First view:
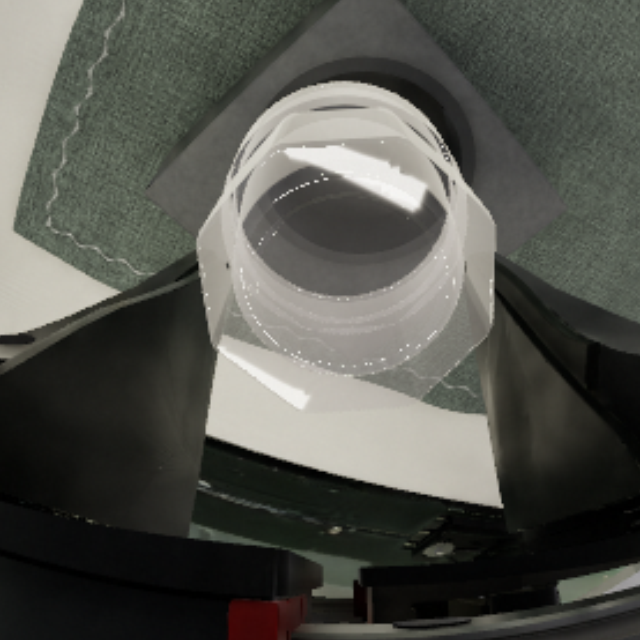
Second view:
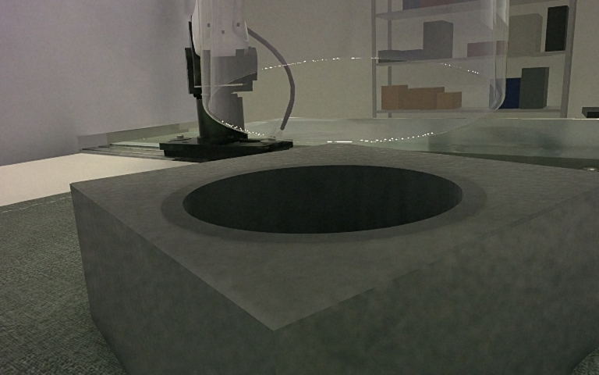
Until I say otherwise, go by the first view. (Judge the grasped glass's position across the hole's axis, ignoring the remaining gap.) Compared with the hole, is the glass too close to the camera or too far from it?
Too close

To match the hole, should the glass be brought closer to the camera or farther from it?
Farther

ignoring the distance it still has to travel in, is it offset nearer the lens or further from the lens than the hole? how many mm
nearer the lens, 4.1 mm

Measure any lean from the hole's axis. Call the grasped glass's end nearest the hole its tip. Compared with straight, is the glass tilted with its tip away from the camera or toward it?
It's tilted with its tip away from the camera.

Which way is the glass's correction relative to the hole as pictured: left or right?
Right

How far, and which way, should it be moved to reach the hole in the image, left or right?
8.9 mm right

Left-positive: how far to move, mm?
-8.9 mm
